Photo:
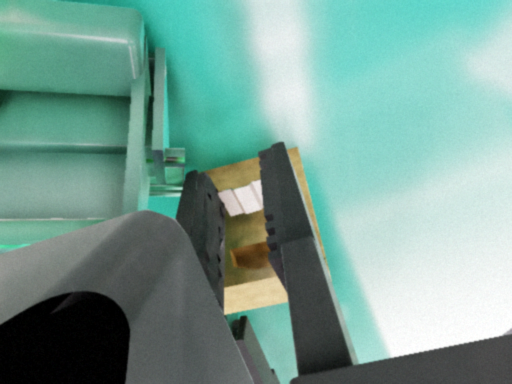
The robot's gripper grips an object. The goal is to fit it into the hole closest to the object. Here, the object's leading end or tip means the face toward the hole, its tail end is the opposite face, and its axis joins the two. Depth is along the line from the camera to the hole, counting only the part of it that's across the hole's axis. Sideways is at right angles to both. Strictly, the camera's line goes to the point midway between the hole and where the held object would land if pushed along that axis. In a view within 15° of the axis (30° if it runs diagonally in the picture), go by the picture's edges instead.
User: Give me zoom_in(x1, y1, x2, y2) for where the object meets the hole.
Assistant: zoom_in(200, 160, 330, 290)
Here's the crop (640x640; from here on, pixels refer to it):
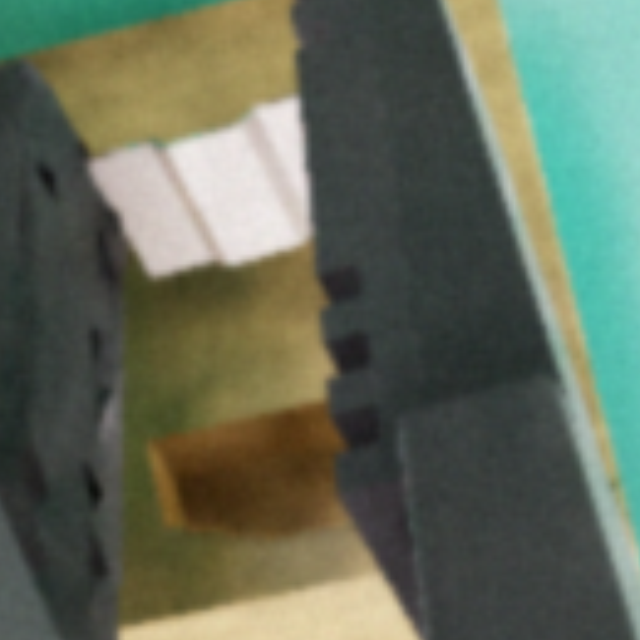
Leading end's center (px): x=275, y=234
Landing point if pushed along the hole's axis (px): x=323, y=332

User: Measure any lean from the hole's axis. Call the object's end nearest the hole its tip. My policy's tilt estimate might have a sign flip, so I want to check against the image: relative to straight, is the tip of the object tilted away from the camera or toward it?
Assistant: The tip is tilted toward the camera.

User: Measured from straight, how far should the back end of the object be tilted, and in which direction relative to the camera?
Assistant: 14°, toward the camera
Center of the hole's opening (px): x=323, y=462
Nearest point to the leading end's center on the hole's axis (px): x=273, y=372

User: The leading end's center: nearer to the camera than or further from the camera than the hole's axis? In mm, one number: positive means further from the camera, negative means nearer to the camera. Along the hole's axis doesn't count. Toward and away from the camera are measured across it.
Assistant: 8.6

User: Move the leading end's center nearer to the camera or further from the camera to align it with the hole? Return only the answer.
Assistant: Nearer

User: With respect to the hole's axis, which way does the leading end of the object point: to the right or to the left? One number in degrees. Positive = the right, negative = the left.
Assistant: 1
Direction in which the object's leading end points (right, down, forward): [0.34, 0.70, 0.63]
